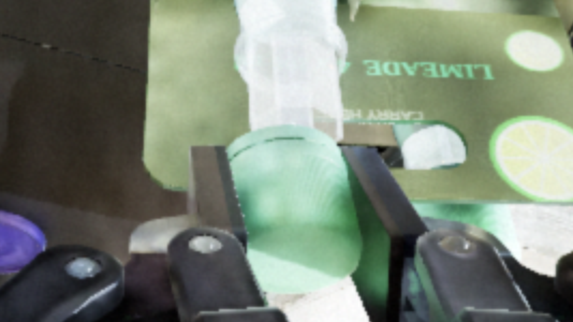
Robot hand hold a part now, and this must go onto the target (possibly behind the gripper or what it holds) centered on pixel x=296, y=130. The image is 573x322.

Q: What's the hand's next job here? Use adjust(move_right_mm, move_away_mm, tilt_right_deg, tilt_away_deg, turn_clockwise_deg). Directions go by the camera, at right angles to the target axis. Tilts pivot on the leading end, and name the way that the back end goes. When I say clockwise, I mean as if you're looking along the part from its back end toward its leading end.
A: adjust(3.9, 0.2, -4, 6, 0)
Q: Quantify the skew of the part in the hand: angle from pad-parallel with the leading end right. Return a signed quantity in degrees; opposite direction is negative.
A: 0.0
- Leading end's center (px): (280, 163)
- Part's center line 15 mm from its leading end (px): (290, 226)
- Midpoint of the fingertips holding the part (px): (278, 190)
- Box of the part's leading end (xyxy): [220, 123, 341, 200]
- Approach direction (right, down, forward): [0.06, -0.75, 0.66]
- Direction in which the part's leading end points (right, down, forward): [0.01, -0.66, 0.75]
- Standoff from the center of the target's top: 8 mm
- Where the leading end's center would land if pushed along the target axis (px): (277, 130)
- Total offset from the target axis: 4 mm
